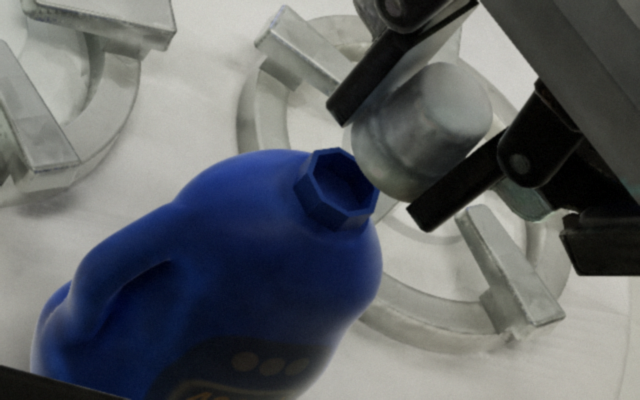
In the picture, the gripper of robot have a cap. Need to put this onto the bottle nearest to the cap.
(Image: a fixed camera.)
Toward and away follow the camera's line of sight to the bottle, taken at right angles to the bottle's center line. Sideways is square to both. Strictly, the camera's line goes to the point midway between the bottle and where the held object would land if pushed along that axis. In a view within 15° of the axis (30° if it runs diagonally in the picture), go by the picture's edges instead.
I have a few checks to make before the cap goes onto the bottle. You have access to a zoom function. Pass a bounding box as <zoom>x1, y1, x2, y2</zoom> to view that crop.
<zoom>150, 20, 480, 350</zoom>
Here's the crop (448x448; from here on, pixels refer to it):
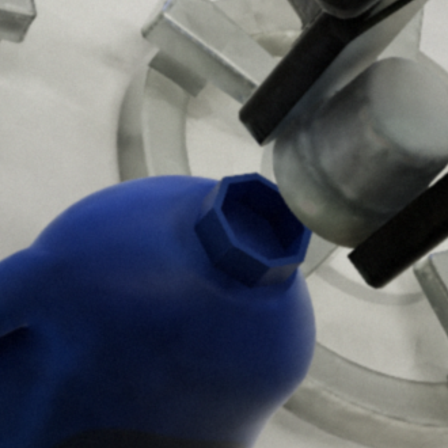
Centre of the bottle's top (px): [263, 218]
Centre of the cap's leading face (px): [336, 182]
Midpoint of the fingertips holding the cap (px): [344, 174]
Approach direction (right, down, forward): [-0.51, 0.54, 0.67]
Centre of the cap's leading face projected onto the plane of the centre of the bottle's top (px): [267, 254]
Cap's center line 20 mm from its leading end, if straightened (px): [407, 110]
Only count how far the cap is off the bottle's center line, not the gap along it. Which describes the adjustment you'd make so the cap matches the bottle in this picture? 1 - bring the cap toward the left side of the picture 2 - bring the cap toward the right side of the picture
1
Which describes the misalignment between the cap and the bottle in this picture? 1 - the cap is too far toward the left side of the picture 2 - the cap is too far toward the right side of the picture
2
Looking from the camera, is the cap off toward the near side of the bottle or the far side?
Near side
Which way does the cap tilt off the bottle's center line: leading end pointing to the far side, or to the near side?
Far side
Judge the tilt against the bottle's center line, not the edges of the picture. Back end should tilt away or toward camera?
away
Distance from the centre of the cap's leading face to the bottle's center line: 7.4 mm
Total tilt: 6°
